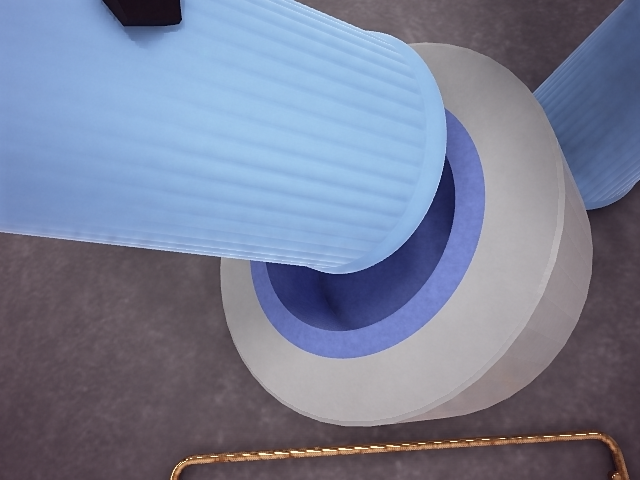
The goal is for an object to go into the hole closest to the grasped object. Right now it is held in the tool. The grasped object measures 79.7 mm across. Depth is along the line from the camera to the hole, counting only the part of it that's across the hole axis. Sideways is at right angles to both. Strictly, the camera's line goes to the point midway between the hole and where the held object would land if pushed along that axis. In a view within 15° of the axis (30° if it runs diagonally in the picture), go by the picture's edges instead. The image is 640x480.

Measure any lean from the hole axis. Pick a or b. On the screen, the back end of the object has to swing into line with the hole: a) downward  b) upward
b
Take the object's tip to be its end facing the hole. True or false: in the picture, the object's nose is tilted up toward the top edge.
True
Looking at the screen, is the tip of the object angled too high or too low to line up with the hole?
Too high
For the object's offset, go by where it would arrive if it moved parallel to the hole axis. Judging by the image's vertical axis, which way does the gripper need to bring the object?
Down
